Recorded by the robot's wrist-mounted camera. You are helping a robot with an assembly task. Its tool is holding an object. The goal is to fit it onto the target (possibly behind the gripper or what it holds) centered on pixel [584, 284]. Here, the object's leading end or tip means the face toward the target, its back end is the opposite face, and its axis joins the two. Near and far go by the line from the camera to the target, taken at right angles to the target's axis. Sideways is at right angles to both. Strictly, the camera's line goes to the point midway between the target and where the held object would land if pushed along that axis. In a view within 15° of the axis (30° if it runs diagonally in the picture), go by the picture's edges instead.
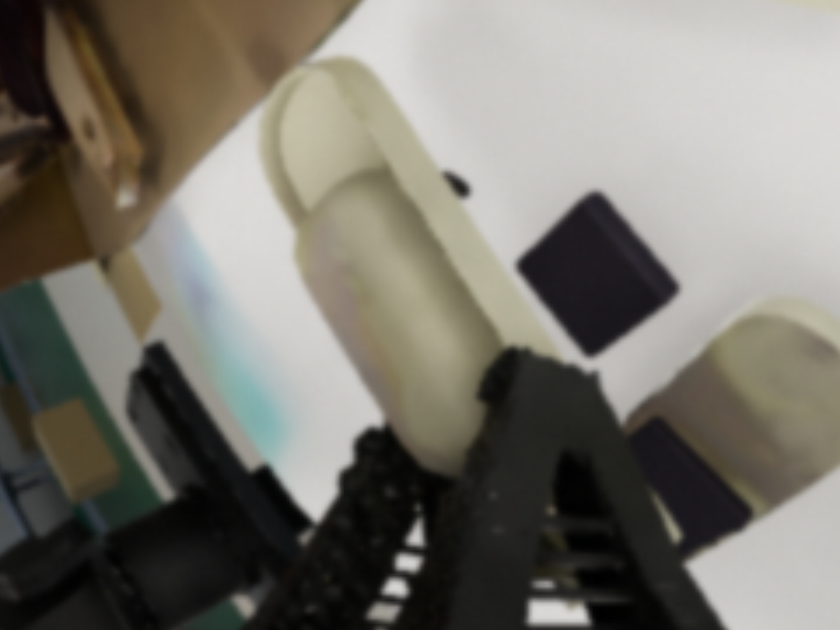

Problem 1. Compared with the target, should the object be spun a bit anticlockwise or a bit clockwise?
anticlockwise

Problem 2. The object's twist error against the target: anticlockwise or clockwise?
The twist error is clockwise.
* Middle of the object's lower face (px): [466, 340]
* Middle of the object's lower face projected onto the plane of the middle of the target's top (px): [573, 266]
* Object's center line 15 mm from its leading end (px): [404, 381]
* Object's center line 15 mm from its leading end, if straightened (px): [403, 381]
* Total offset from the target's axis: 4.2 mm
